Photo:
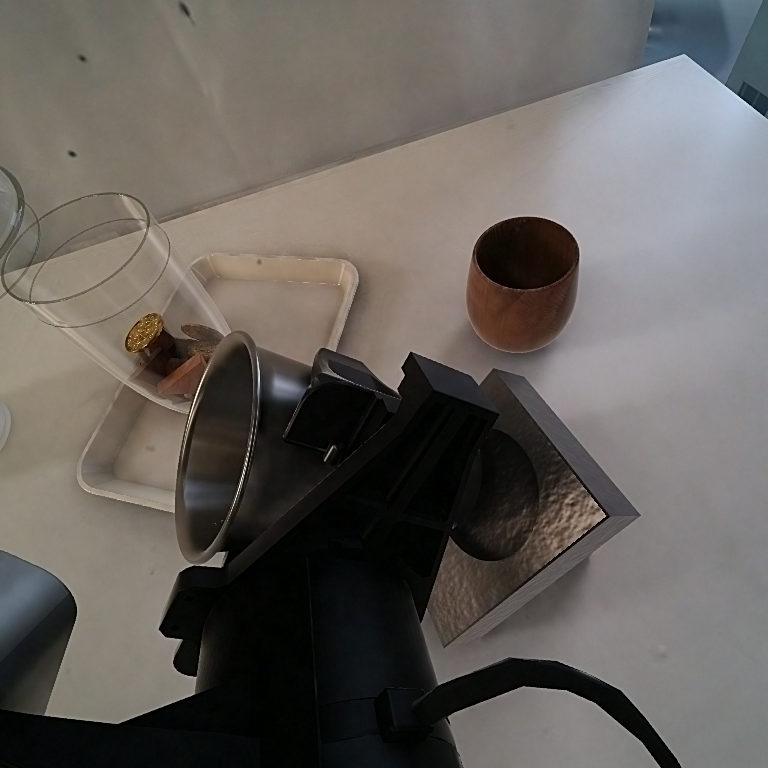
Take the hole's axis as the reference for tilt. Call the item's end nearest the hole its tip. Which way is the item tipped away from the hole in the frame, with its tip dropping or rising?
dropping
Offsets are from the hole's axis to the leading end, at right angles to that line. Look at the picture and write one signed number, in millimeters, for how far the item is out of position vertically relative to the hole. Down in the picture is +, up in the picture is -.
-9.2 mm
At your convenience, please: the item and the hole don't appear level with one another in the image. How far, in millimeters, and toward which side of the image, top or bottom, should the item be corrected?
Toward the bottom, 9.2 mm
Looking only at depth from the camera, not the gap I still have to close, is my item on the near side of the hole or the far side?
It's on the far side.
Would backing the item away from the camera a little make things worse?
Yes
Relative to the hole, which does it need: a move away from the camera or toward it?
toward
